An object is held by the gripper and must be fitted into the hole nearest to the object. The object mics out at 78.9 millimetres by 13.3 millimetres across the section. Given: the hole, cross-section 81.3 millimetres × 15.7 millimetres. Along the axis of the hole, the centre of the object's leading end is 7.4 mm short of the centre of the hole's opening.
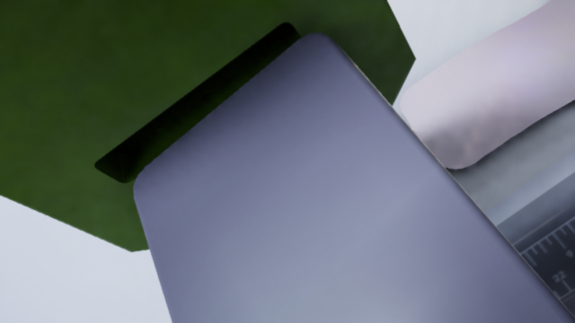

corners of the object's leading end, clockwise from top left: [133, 172], [307, 27], [325, 52], [160, 186]

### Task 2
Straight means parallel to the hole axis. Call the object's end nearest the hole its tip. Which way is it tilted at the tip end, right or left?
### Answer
left
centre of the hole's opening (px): [199, 109]

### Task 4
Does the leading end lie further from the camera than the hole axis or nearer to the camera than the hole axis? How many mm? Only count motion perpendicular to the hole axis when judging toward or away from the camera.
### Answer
1.4 mm nearer

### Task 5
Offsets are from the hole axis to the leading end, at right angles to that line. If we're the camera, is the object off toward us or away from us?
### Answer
toward us
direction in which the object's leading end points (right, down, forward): [-0.41, -0.69, 0.60]
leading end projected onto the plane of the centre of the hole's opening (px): [223, 98]

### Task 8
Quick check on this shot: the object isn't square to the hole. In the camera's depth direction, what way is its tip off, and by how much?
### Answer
Toward the camera, 2°

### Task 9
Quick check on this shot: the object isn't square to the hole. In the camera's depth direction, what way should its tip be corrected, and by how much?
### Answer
Away from the camera, 2°
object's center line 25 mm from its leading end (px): [258, 167]

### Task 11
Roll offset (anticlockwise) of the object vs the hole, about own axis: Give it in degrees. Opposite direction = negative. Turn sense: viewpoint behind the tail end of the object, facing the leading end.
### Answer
1
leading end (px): [228, 112]
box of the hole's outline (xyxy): [90, 18, 311, 185]
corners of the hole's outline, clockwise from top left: [90, 165], [287, 18], [311, 51], [125, 185]
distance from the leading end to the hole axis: 8.8 mm
